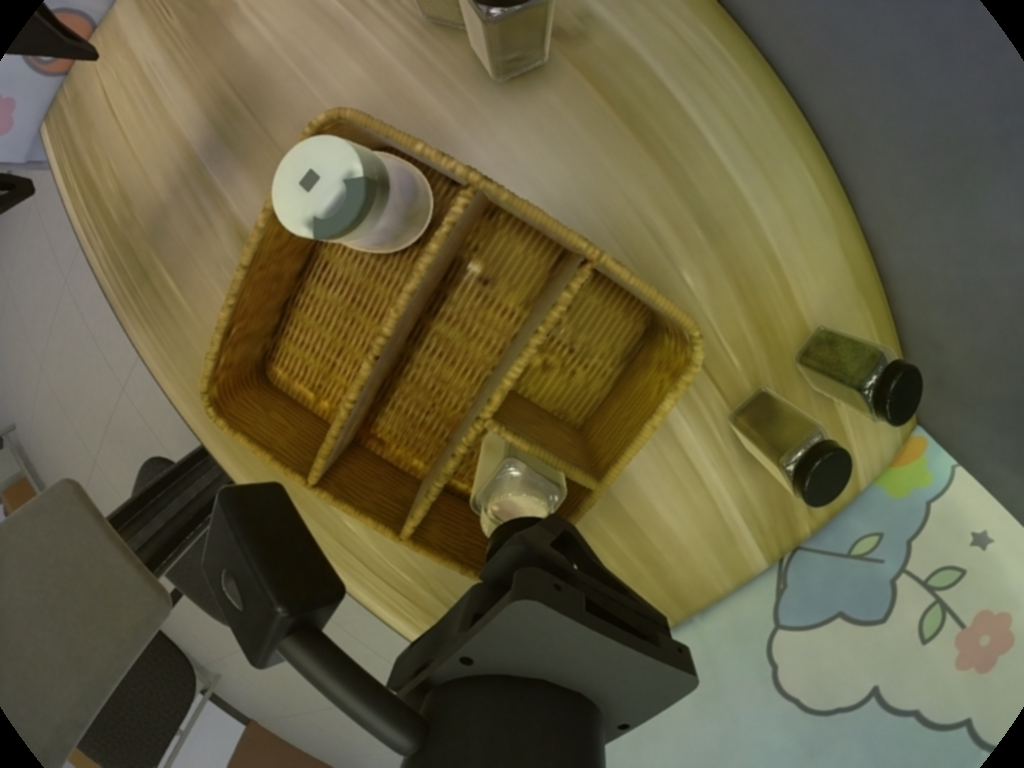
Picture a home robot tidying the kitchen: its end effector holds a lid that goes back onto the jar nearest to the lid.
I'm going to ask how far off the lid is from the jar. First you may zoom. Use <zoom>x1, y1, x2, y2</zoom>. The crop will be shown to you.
<zoom>450, 440, 620, 610</zoom>
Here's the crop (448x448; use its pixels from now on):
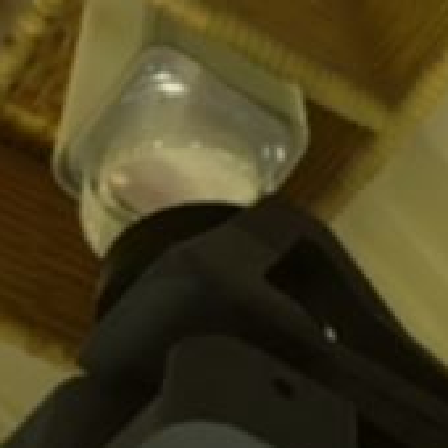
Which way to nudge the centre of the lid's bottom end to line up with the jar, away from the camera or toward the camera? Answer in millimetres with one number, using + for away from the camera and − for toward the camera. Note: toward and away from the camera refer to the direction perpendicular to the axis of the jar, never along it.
-9
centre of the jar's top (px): (177, 218)
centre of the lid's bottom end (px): (212, 291)
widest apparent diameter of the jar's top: 194 px
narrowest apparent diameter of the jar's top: 152 px
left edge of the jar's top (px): (80, 217)
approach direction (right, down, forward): [0.03, -0.30, 0.95]
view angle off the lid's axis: 41 degrees
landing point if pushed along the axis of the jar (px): (211, 252)
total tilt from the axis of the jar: 3 degrees
